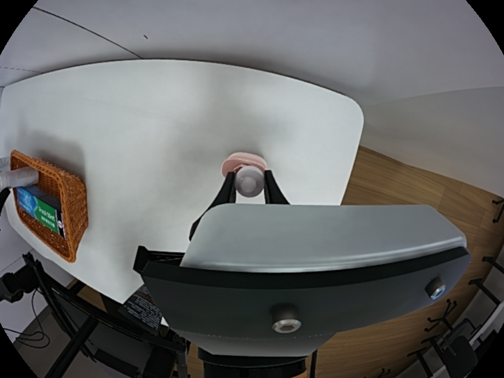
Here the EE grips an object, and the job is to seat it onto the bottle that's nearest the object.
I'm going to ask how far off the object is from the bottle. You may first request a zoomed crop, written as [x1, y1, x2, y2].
[200, 110, 300, 210]
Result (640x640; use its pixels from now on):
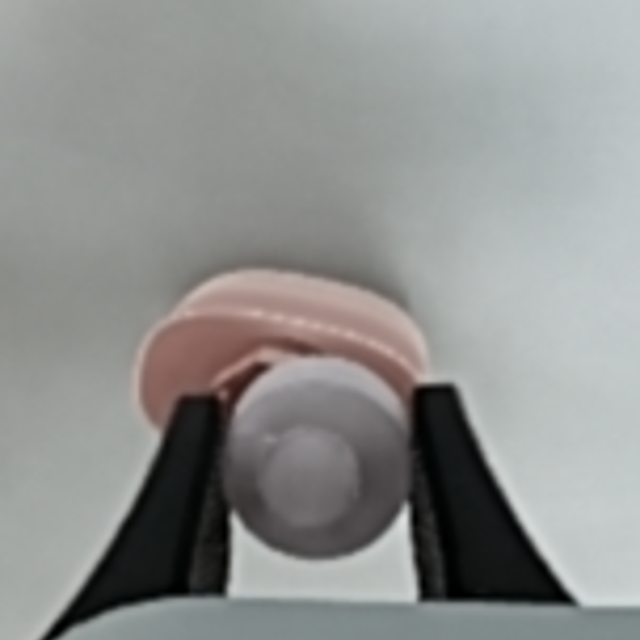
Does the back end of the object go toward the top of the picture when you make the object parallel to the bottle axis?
yes
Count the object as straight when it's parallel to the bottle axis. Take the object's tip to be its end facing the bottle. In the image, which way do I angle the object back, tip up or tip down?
Tip down
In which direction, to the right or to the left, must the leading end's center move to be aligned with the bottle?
left
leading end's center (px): (320, 440)
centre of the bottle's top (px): (268, 428)
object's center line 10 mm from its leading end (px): (317, 463)
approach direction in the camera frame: [0.04, -0.26, 0.96]
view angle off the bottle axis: 12.9°
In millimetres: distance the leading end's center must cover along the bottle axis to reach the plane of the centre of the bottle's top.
Hard to tell from nearly end-on: roughly 0 to 6 mm. A side view would settle it.
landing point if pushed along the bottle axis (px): (321, 436)
